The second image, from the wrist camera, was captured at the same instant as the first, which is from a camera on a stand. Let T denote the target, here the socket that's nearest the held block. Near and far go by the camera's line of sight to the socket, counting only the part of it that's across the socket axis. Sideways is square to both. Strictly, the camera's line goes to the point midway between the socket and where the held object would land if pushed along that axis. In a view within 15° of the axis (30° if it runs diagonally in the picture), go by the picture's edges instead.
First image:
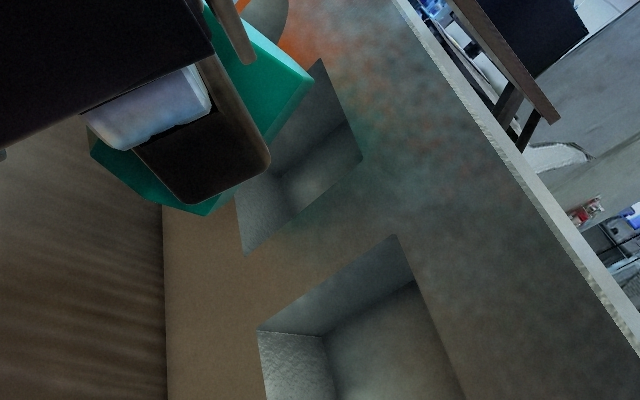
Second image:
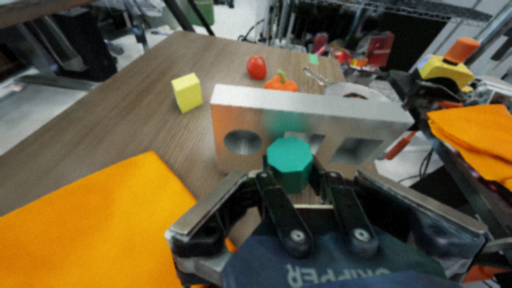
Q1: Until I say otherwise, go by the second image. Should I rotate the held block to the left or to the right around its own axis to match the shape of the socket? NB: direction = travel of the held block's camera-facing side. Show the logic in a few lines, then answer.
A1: Across its leading end, its midline runs from (278, 151) to (296, 149)
Matched to the socket, that would run from (278, 150) to (296, 151)
So it's rolled about 16° to the left
Answer: Right
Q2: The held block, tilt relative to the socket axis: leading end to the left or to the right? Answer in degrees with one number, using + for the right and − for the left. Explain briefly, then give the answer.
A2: Leading end at (287, 150)
30 mm back along its center line: (291, 177)
If it were straight, that would be at (290, 177)
The difference has a component of 0.9 px to the right
At about 1.15 px/mm, that's 0.9 / 1.15 = 0.8 mm
Its back end leans asin(0.8 / 30) = 2° that way, so its leading end points to the left
Answer: -2
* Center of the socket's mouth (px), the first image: (282, 156)
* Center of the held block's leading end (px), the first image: (259, 131)
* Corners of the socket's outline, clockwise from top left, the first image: (320, 56), (364, 159), (244, 258), (227, 154)
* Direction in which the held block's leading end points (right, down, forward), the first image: [0.67, 0.28, 0.69]
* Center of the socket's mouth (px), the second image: (299, 147)
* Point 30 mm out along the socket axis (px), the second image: (303, 174)
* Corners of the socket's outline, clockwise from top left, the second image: (285, 131), (326, 135), (310, 161), (276, 158)
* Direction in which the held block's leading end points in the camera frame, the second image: [0.00, -0.75, 0.66]
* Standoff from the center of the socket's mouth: 2.3 mm
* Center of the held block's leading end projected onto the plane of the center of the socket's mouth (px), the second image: (287, 149)
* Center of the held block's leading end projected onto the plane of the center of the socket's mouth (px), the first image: (266, 134)
